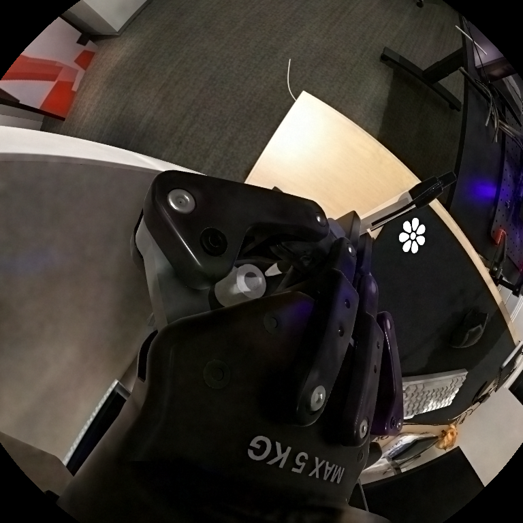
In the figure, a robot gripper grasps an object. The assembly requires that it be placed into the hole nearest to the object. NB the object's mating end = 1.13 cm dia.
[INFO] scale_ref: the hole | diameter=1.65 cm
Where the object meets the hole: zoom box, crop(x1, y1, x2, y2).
crop(220, 230, 320, 330)
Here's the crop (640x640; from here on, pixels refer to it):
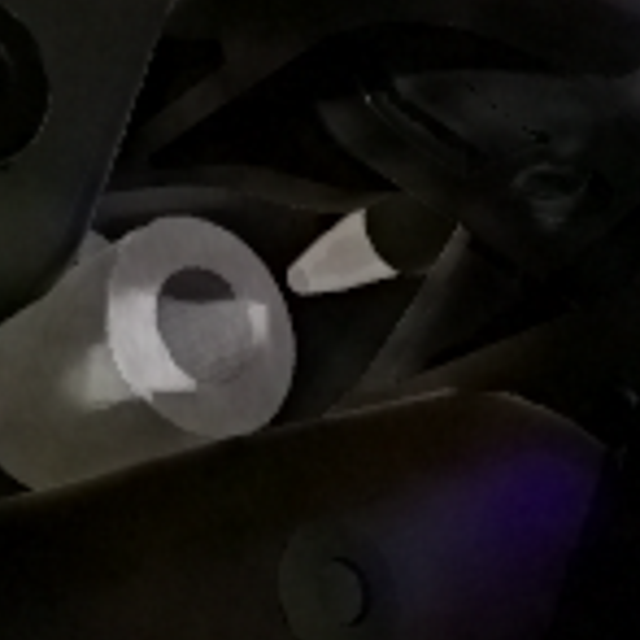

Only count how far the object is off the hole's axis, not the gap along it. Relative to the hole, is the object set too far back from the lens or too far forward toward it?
Too far forward toward the lens, 3.7 mm.

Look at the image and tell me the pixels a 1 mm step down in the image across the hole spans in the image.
7.4

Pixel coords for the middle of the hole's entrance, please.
[205, 325]

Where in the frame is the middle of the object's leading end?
[298, 280]

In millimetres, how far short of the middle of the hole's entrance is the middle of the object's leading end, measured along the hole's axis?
22.9 mm

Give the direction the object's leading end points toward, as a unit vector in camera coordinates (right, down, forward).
[-0.64, 0.36, 0.68]

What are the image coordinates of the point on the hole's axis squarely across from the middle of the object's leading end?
[317, 271]

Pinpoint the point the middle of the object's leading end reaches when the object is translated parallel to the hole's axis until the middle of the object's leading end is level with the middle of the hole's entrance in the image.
[186, 334]

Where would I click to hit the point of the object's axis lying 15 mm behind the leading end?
[384, 237]

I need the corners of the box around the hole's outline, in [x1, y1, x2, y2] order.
[155, 267, 254, 385]
